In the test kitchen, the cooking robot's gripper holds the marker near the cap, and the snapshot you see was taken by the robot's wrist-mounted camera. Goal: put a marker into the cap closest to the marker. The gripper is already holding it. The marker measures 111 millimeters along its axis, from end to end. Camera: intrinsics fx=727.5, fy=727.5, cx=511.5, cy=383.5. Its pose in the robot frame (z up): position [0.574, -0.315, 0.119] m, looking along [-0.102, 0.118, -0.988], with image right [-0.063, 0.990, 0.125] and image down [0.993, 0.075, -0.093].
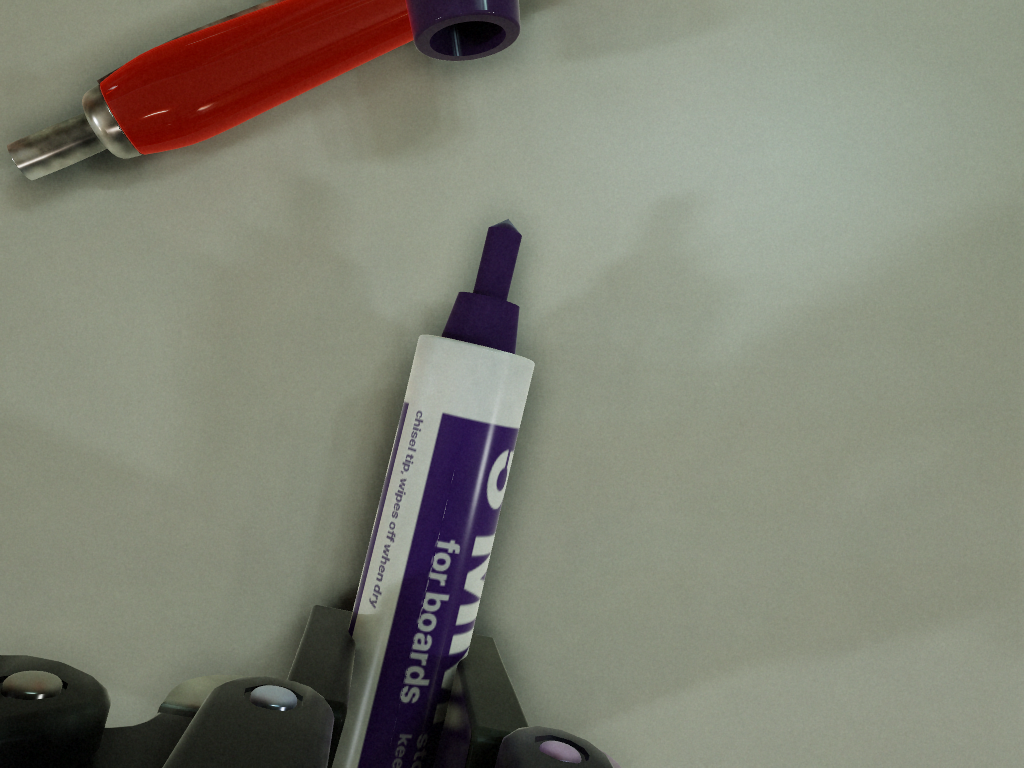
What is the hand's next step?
Swing the marker's tail end 21° to the right and 3° away from the viewer, pivoting on its leading end. Shift the marker 2.4 mm to the left and 2.8 mm away from the viewer. Then slide it straight in.
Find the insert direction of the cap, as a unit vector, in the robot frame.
[-0.97, -0.21, 0.11]
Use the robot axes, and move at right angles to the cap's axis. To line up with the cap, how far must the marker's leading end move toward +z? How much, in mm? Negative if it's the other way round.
-3.1
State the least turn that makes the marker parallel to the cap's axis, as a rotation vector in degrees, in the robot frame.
[2, 0, 21]
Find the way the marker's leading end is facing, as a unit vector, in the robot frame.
[-0.98, 0.16, 0.11]
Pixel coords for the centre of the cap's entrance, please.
x=467, y=39
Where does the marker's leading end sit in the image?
x=508, y=218
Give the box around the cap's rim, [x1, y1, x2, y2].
[429, 20, 506, 56]
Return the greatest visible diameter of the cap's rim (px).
77
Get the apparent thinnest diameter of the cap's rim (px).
34
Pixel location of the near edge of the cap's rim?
x=465, y=21
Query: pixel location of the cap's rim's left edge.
x=429, y=44
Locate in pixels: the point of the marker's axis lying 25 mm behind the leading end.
x=468, y=388
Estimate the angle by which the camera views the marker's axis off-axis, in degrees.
77
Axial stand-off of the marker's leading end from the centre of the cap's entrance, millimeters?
27.0 mm
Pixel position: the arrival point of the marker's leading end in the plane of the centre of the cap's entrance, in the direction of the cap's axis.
x=483, y=28
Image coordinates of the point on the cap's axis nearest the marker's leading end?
x=492, y=224
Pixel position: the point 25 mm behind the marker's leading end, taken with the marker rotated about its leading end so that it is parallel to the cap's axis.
x=531, y=391
